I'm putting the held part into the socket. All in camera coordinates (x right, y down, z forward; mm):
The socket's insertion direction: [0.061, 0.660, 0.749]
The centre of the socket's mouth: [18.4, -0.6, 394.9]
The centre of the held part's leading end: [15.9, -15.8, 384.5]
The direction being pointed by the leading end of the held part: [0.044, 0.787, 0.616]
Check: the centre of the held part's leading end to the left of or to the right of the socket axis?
left
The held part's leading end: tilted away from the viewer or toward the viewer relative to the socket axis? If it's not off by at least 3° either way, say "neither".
toward
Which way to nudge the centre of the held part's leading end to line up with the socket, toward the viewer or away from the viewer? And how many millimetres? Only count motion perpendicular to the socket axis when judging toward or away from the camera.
toward, 5 mm
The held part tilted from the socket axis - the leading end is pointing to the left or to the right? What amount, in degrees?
left, 1°
